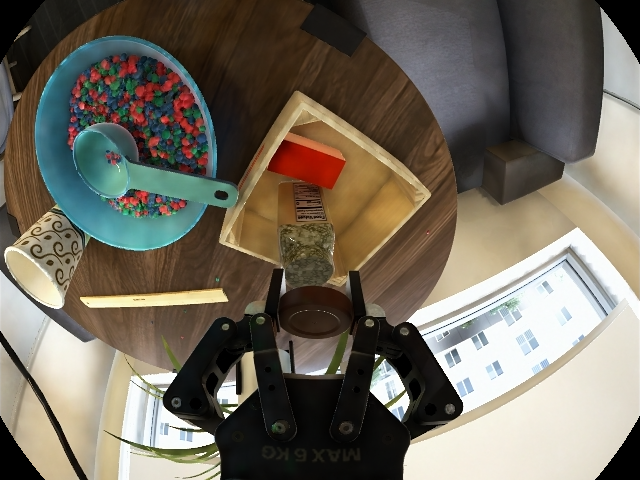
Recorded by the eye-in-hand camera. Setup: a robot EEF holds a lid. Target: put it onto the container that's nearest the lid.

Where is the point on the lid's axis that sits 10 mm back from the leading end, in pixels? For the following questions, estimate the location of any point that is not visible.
(314, 321)
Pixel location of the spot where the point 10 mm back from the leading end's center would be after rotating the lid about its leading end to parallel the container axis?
(317, 321)
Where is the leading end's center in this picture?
(315, 307)
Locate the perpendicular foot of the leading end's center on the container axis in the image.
(314, 309)
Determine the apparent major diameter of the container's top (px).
53 px
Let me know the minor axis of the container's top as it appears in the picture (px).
34 px
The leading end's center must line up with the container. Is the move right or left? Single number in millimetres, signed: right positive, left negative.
-0.8
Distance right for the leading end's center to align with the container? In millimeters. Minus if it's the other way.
-0.8
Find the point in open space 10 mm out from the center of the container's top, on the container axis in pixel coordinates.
(310, 286)
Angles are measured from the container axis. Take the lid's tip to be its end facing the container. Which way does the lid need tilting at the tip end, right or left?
Left
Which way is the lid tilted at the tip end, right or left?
Right
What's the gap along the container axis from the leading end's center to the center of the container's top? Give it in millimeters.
28.6 mm
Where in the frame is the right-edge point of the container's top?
(335, 271)
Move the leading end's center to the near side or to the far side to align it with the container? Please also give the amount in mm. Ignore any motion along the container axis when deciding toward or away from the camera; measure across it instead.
Far side, 1.8 mm
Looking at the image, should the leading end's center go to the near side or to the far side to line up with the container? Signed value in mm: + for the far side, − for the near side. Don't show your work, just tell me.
1.8
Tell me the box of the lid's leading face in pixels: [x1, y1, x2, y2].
[278, 284, 351, 324]
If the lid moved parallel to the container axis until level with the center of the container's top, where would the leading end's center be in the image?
(309, 273)
